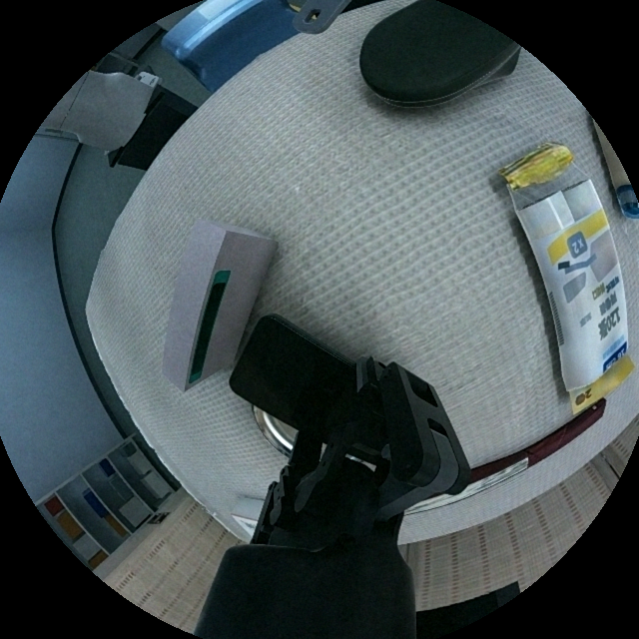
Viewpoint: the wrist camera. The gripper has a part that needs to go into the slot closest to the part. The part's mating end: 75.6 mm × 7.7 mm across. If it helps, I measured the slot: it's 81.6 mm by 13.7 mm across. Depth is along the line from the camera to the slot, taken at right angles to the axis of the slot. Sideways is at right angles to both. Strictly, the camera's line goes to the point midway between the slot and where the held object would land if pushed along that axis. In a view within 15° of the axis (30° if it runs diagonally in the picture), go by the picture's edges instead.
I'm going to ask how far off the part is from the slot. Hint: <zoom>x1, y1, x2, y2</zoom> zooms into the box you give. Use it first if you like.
<zoom>170, 190, 510, 530</zoom>
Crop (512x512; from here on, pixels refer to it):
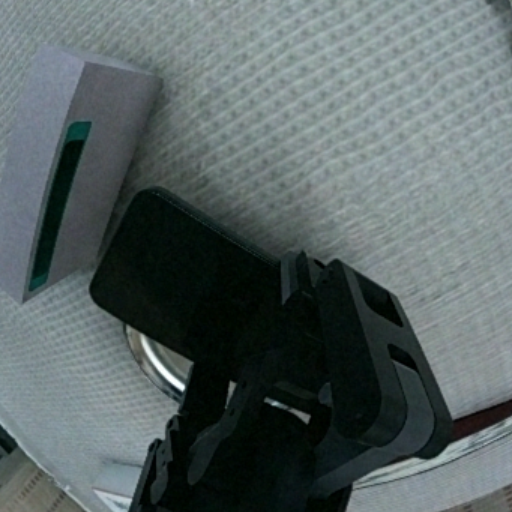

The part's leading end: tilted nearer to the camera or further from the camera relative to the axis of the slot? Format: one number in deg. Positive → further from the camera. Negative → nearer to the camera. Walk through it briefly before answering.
If it were straight, the part would be seen about 70° from end-on
It's seen about 82° from end-on
Its back end leans 82 - 70 = 12° further from the camera, so its leading end points nearer to the camera
=> -12

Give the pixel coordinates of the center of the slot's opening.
(53, 215)

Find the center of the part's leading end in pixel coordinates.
(110, 242)

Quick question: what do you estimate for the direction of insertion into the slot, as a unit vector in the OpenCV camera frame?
[-0.86, -0.48, 0.14]

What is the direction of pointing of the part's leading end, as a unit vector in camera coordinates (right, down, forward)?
[-0.85, -0.53, -0.07]

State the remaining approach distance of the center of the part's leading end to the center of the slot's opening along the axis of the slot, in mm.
32.9 mm

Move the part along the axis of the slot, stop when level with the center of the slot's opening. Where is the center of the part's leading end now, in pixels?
(60, 208)

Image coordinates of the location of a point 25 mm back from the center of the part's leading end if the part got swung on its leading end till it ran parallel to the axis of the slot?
(153, 271)

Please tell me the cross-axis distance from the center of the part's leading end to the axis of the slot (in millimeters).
5.1
